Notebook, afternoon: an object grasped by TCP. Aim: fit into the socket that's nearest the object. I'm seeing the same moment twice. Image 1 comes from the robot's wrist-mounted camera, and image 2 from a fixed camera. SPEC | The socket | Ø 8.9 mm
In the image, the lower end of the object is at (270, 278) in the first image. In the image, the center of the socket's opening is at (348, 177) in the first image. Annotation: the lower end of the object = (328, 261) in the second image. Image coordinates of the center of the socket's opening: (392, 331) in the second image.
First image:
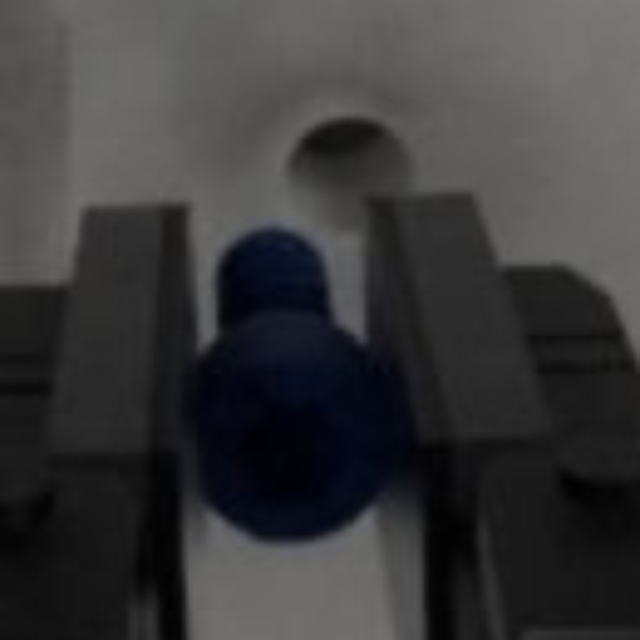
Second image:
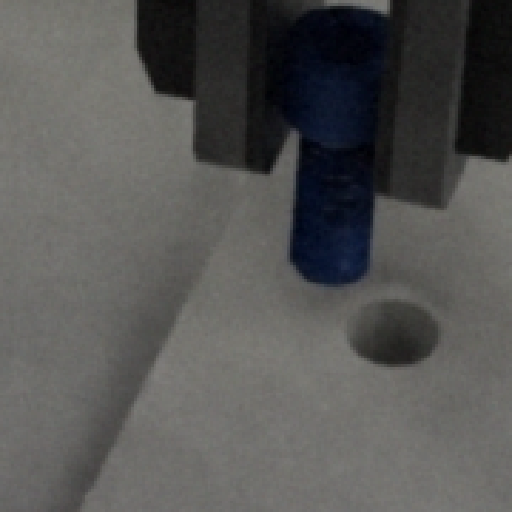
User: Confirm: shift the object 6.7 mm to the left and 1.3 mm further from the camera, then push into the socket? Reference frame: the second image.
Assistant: No. That move goes the wrong way. Tilt the object's rear end 5 degrees nearer to the camera, pivoting on its leading end. Move the object 6.7 mm to the right and 1.3 mm further from the camera. Then slide it straight in.
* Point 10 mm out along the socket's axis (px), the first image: (361, 240)
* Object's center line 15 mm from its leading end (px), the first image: (281, 371)
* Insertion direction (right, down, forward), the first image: [-0.02, -0.37, 0.93]
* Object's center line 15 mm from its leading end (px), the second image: (339, 139)
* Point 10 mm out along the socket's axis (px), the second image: (399, 258)
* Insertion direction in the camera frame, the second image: [-0.07, 0.72, 0.69]
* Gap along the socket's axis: 10.0 mm
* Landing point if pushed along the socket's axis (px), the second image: (323, 334)
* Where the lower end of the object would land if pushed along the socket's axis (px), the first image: (262, 215)
